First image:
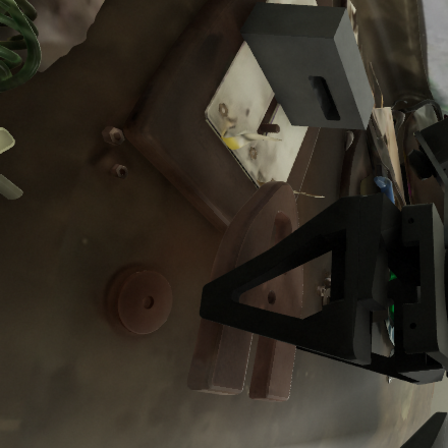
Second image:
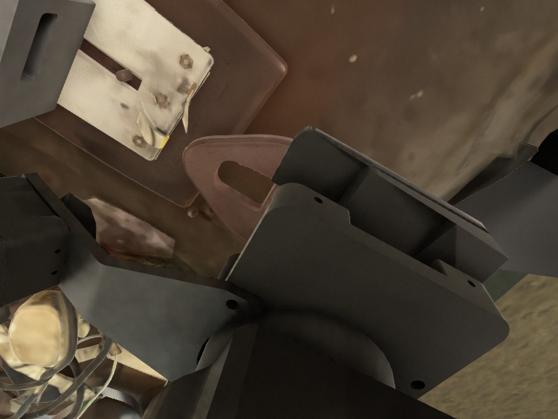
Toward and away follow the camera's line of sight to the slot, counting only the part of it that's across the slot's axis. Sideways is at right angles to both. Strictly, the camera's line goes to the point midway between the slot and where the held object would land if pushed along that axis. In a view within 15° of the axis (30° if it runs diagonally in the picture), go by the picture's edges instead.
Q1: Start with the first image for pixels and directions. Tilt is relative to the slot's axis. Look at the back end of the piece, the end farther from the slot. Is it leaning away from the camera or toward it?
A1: Away
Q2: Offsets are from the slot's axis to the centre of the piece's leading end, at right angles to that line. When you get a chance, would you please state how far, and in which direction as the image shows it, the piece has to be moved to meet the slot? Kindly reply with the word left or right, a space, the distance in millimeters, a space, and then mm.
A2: right 4.5 mm
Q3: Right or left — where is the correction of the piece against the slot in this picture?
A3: Right
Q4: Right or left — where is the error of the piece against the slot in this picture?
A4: Left
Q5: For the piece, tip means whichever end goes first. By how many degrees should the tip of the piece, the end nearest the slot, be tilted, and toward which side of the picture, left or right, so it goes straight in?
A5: 9° to the right
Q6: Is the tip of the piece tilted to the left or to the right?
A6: The tip is tilted to the left.
